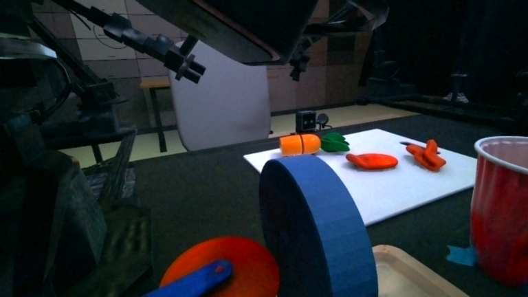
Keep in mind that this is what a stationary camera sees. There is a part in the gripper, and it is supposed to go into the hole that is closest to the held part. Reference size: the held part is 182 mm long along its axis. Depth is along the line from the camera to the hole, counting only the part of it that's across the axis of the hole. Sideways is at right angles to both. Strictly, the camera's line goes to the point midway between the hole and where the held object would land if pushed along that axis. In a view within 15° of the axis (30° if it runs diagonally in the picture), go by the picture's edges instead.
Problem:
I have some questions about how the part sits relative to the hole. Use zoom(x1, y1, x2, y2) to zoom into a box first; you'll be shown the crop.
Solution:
zoom(170, 97, 370, 297)
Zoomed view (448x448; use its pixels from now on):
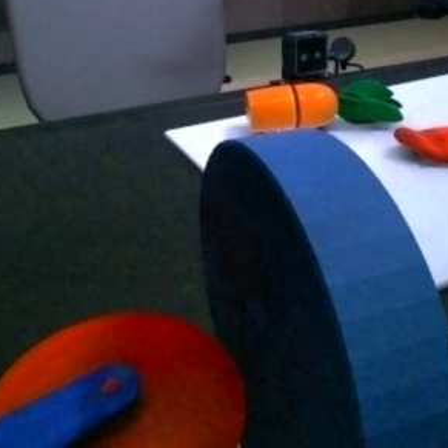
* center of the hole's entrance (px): (255, 329)
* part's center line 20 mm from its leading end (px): (154, 389)
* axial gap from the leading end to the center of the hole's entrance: 3.2 mm
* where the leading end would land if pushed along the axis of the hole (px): (242, 353)
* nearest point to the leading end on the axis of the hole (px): (242, 333)
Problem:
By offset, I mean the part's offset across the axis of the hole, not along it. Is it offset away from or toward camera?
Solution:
Away
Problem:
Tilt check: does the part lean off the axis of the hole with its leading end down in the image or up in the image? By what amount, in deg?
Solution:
6 deg up
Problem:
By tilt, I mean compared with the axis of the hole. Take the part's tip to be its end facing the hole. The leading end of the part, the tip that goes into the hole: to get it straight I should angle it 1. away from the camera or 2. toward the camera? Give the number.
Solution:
2
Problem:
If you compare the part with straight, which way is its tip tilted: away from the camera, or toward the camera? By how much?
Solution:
Away from the camera, 4 degrees
